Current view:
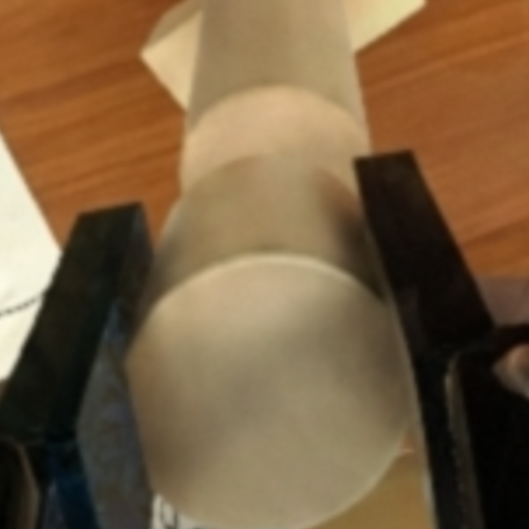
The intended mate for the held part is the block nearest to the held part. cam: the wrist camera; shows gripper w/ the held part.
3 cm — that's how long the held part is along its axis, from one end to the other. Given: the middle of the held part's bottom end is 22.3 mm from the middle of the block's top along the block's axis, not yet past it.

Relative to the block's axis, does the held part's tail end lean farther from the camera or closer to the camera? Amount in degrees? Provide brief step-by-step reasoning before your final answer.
If it were straight, the held part would be seen about 35° from end-on
It's seen about 25° from end-on
Its tail end leans 35 - 25 = 10° closer to the camera, so its leading end points farther from the camera
Answer: Closer, 10°
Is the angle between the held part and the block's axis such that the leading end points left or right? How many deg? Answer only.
Left, 3°
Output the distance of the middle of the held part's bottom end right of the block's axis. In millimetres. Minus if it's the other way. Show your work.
Leading end at (266, 258), block at (276, 177)
Gap along the axis ≈ 22.3 mm
Pushed straight on, it lands at (275, 173)
Its miss has a component of 0.7 px left
Scale that way ≈ 6.29 px/mm
Offset = 0.7 / 6.29 = 0.1 mm
Answer: -0.1
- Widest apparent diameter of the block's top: 197 px
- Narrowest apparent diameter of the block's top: 177 px
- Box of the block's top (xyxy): [178, 86, 374, 263]
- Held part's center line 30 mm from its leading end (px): (267, 397)
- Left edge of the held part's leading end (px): (157, 249)
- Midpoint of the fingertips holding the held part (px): (261, 252)
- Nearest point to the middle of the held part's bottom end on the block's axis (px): (267, 263)
